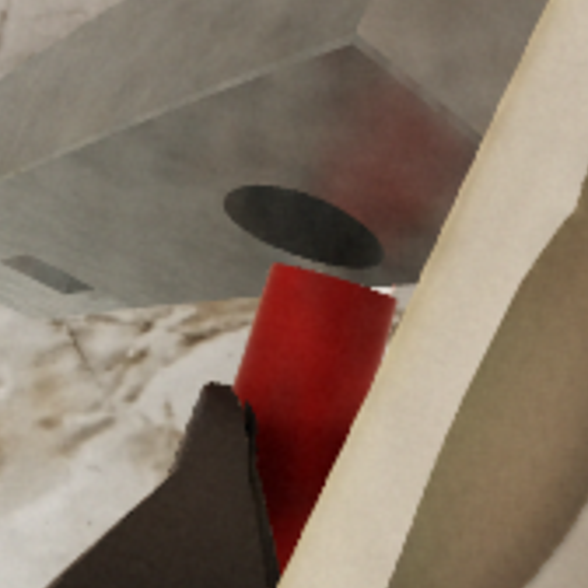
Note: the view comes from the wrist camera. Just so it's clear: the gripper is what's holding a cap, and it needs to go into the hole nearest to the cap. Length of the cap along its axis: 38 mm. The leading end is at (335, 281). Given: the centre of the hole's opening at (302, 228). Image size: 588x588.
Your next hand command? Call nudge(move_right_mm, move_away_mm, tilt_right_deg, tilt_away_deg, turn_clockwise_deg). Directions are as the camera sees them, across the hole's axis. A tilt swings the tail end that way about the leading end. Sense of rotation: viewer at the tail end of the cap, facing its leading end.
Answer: nudge(-5.9, 4.5, -4, -15, 0)
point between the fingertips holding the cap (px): (283, 438)
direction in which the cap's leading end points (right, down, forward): [0.28, -0.95, -0.14]
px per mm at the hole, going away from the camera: 2.9
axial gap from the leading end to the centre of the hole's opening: 6.6 mm
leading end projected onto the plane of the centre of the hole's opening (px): (353, 232)
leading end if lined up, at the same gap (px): (284, 275)
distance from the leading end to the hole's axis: 7.4 mm
